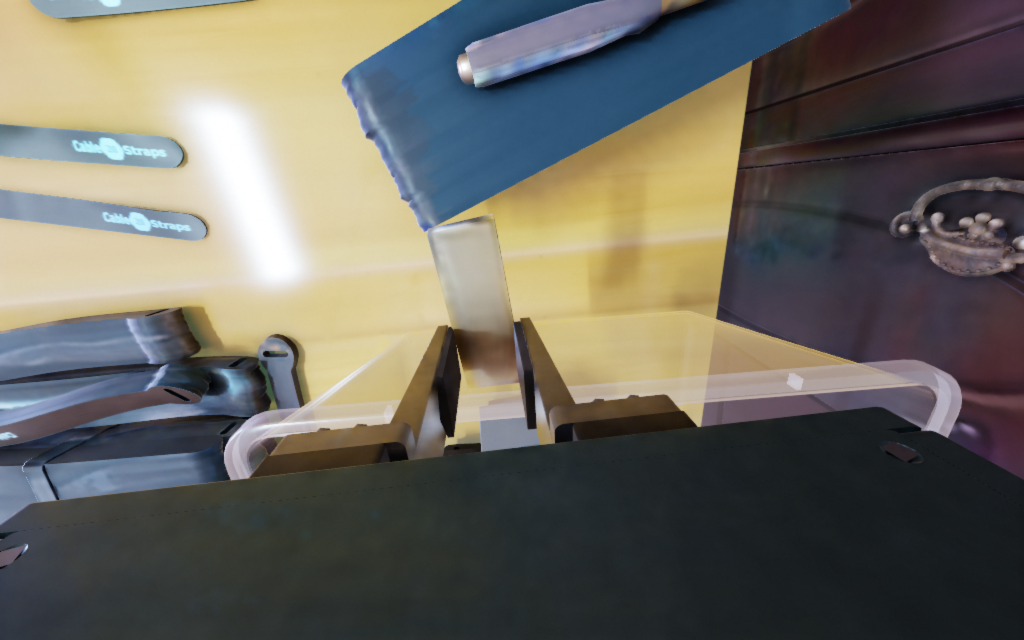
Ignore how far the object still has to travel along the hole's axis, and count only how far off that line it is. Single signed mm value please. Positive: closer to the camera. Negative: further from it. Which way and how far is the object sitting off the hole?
-2.7

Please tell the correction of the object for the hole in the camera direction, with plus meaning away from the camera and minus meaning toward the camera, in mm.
-2.7 mm

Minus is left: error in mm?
3.1 mm

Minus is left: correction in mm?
-3.1 mm

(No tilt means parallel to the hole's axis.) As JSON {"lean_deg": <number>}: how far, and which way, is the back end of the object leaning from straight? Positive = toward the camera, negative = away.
{"lean_deg": -4}

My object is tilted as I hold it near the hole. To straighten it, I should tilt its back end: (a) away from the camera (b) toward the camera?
b

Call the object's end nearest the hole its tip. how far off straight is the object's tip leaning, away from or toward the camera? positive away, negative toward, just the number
-4°

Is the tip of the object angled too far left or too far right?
Too far left
